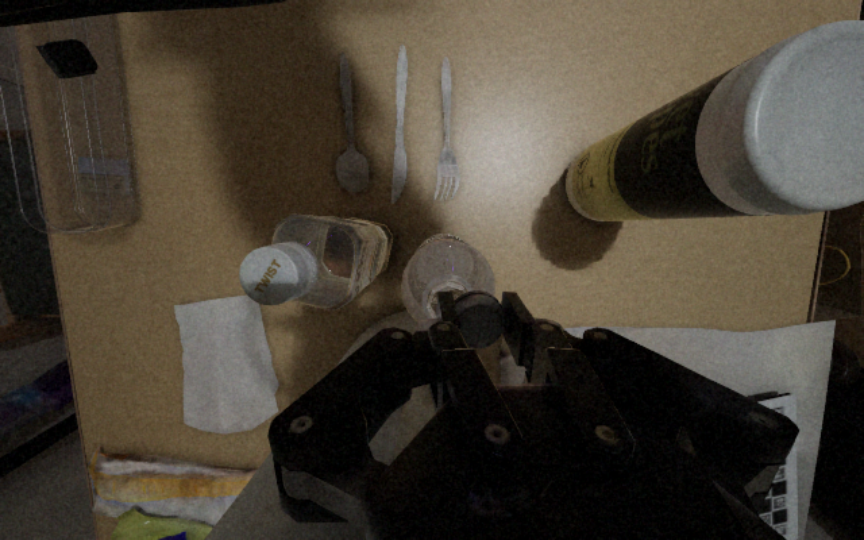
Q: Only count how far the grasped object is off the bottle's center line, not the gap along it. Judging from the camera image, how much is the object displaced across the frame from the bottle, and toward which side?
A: 11.9 mm toward the right
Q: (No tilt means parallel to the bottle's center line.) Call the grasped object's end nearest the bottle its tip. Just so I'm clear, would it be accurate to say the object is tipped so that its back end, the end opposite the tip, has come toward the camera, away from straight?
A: No
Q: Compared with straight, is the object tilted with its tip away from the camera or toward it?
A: It's tilted with its tip toward the camera.
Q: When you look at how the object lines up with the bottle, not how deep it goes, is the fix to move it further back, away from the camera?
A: No
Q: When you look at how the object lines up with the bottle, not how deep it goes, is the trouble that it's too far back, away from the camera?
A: Yes
